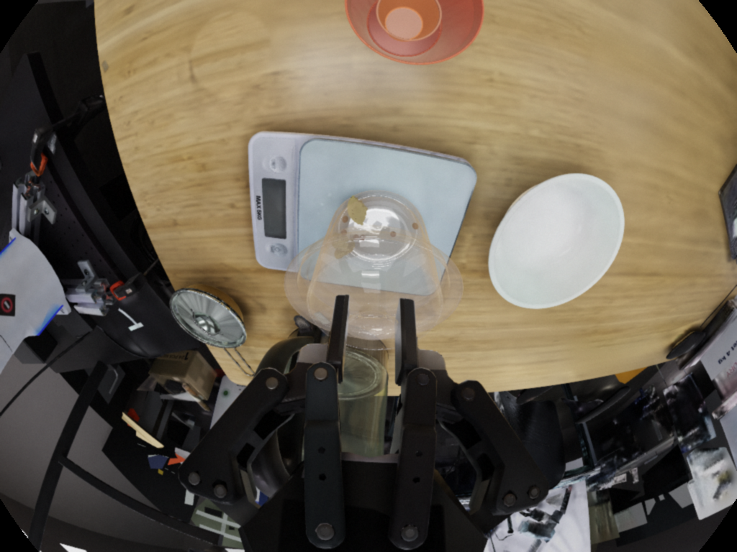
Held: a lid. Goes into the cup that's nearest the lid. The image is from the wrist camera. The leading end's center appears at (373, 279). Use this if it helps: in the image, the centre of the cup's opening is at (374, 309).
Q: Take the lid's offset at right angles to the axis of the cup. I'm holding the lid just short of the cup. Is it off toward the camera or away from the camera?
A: It's off toward the camera.
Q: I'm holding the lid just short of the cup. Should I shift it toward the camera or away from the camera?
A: I should shift it away from the camera.
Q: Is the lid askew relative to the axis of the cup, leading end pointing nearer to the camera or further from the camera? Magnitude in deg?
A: 12.6° nearer
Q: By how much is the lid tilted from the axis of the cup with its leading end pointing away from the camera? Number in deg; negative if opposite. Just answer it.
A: -12.6
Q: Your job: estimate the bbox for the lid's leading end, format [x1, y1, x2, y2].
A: [301, 224, 447, 315]
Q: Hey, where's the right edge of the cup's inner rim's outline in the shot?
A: (440, 312)
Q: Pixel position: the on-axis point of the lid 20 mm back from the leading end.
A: (372, 310)
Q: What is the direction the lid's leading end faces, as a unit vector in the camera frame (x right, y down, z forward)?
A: [0.04, -0.79, 0.61]
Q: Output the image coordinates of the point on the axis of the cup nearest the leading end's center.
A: (374, 320)
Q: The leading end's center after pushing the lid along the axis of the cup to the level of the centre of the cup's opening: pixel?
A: (374, 268)
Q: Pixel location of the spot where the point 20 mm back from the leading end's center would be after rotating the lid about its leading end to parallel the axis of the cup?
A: (372, 305)
